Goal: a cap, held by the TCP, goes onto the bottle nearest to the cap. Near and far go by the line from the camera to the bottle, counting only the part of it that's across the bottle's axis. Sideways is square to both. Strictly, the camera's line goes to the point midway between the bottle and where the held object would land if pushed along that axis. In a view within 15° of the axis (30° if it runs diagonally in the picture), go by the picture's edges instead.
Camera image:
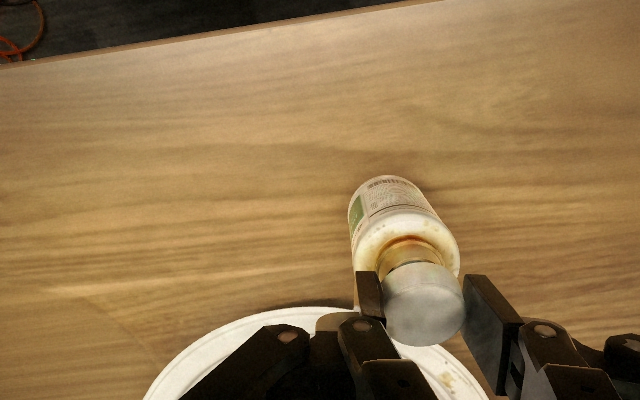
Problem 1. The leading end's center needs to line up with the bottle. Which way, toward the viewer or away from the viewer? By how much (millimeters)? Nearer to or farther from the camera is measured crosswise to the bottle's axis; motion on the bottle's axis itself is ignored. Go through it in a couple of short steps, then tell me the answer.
Leading end at (417, 294), bottle at (415, 287)
Gap along the axis ≈ 9.2 mm
Pushed straight on, it lands at (413, 282)
Its miss has a component of 4.7 px toward the viewer
Scale that way ≈ 2.61 px/mm
Offset = 4.7 / 2.61 = 1.8 mm
So: 1.8 mm away
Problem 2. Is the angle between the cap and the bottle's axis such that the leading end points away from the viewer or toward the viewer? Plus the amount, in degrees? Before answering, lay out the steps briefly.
If it were straight, the cap would be seen about 27° from end-on
It's seen about 42° from end-on
Its tail end leans 42 - 27 = 15° away from the viewer, so its leading end points toward the viewer
So: 15° toward
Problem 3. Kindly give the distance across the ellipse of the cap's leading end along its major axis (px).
84
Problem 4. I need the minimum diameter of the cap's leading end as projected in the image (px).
63
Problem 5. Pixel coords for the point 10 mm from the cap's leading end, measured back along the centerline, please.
(423, 315)
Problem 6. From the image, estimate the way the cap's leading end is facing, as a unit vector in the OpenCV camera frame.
[0.00, -0.50, 0.87]
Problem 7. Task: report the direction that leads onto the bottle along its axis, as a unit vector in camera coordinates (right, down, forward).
[0.03, -0.25, 0.97]
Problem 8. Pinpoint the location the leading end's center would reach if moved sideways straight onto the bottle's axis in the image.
(419, 298)
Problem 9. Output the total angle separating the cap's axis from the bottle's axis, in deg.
15
